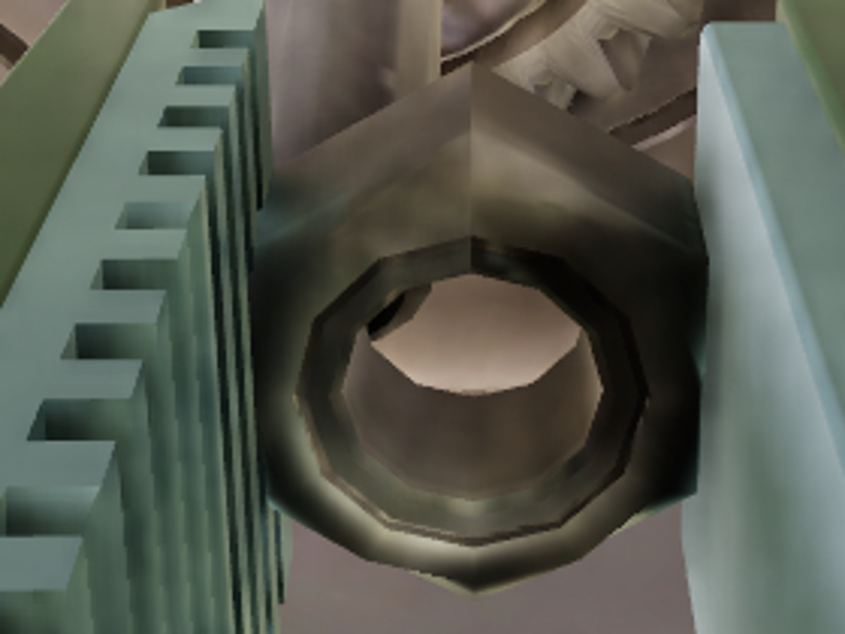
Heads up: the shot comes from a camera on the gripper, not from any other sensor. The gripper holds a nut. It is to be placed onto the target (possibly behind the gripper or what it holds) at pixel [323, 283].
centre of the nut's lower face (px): (473, 292)
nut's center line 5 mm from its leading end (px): (472, 352)
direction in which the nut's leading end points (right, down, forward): [-0.01, -0.44, 0.90]
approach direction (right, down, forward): [-0.01, -0.61, 0.79]
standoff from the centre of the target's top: 3.0 mm
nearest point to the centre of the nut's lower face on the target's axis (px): (318, 329)
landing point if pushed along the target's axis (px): (473, 247)

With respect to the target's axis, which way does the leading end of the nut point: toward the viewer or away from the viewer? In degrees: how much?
11.9° away

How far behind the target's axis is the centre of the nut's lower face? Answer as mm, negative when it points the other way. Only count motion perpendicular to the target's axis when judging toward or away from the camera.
-2.2

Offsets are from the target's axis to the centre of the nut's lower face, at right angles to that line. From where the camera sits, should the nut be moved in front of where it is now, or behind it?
behind
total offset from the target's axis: 6.5 mm
